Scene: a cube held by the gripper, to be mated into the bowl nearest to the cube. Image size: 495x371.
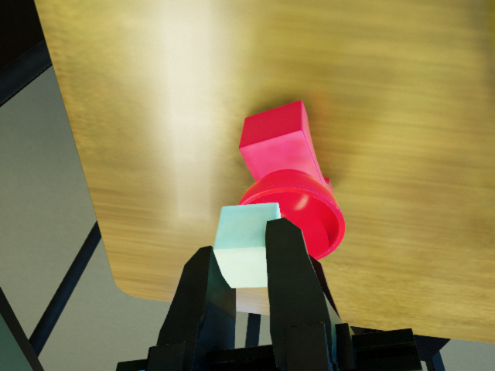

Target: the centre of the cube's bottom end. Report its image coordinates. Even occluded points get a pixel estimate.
[254, 224]

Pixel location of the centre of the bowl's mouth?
[287, 230]

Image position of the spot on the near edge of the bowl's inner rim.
[291, 192]

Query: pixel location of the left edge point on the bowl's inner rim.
[237, 226]

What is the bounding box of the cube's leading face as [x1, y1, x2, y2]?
[221, 200, 285, 244]

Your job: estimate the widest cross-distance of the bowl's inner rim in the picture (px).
102

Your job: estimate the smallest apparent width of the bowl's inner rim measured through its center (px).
69

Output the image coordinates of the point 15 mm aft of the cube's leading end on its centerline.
[251, 252]

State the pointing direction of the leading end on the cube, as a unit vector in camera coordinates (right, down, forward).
[0.09, -0.64, 0.76]

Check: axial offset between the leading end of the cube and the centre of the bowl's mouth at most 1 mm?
Yes

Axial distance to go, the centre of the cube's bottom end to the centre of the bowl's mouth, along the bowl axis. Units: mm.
0.5 mm

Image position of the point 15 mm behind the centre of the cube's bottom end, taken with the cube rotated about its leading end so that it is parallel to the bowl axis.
[251, 252]

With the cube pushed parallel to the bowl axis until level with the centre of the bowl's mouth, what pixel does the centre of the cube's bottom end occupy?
[254, 223]

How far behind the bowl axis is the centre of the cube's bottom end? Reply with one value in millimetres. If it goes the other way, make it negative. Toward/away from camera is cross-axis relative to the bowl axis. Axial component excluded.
-2.7

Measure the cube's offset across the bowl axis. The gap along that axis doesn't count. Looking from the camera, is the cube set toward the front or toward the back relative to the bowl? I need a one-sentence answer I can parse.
It is set toward the front.

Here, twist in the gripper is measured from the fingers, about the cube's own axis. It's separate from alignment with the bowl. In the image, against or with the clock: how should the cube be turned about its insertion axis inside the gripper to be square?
against the clock

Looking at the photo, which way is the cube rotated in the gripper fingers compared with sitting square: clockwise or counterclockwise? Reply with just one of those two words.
clockwise

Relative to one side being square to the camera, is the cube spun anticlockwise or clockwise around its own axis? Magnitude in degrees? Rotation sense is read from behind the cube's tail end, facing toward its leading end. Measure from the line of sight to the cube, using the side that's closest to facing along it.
14° anticlockwise

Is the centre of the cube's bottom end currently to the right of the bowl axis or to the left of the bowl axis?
Left

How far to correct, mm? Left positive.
-13.8 mm

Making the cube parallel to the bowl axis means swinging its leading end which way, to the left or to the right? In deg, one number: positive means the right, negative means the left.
1

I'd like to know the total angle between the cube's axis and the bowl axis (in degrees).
1

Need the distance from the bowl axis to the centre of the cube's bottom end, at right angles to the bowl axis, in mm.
14.1
